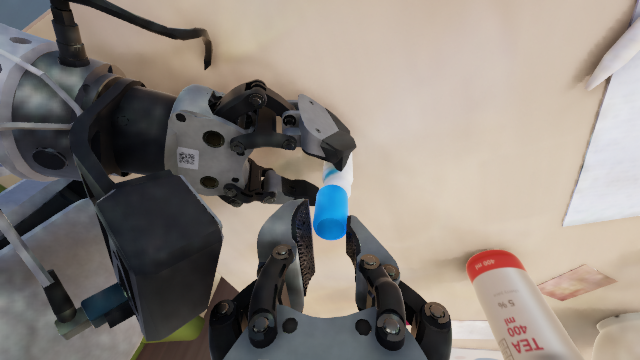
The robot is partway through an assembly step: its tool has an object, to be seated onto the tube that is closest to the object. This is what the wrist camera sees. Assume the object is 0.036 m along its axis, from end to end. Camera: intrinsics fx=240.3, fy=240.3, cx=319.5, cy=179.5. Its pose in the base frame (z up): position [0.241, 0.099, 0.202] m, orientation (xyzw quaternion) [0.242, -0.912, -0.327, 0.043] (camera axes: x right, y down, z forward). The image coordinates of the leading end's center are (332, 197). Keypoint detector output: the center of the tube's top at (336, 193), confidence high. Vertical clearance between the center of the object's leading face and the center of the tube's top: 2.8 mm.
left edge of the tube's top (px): (322, 192)
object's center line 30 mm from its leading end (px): (330, 222)
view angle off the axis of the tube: 41 deg
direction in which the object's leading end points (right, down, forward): [0.07, -0.50, 0.86]
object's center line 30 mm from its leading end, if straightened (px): (330, 227)
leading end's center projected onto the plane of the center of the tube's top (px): (332, 195)

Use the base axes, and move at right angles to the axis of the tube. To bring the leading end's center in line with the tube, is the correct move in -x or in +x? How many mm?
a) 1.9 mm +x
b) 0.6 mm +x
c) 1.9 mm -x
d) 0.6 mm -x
c

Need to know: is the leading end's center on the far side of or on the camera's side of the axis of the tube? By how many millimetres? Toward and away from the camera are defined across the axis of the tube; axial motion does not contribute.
far side, 2.7 mm

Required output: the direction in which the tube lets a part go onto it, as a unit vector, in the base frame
[0.00, 0.00, -1.00]

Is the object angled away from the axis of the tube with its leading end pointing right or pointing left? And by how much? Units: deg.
0 deg

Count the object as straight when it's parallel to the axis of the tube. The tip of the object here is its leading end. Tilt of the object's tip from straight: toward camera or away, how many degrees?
Away, 8°

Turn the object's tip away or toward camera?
toward

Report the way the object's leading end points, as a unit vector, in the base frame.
[-0.06, 0.13, -0.99]

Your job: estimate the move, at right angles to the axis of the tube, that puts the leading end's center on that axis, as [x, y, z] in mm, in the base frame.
[-1.9, -4.1, 0.0]

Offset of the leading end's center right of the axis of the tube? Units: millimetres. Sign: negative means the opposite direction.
-3.6
